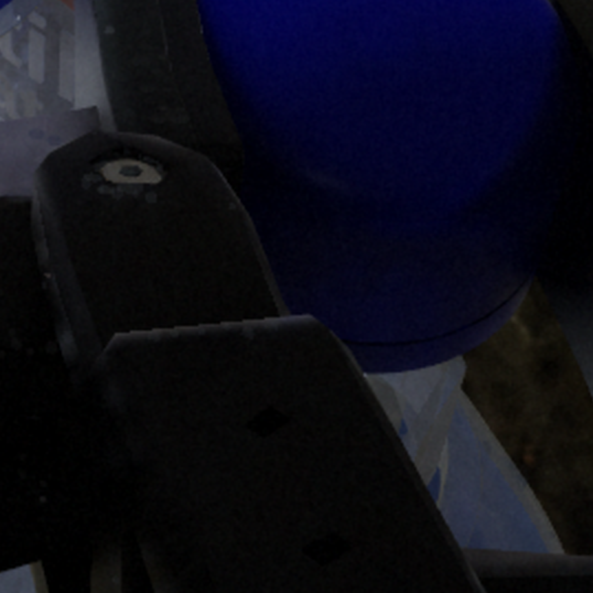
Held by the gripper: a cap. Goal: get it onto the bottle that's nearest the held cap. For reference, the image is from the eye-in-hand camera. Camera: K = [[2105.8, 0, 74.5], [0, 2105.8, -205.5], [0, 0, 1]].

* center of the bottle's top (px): (325, 341)
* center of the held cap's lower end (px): (350, 210)
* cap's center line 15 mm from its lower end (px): (375, 87)
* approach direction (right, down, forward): [-0.03, 0.73, 0.68]
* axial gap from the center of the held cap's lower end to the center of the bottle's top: 23 mm
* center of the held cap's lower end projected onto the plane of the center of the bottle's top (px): (319, 373)

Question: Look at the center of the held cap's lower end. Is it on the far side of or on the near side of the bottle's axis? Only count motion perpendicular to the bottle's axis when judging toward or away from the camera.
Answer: near side

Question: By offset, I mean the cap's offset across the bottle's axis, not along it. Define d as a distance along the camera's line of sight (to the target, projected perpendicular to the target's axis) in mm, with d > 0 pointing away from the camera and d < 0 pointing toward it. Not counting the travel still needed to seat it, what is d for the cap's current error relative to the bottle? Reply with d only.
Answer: -3
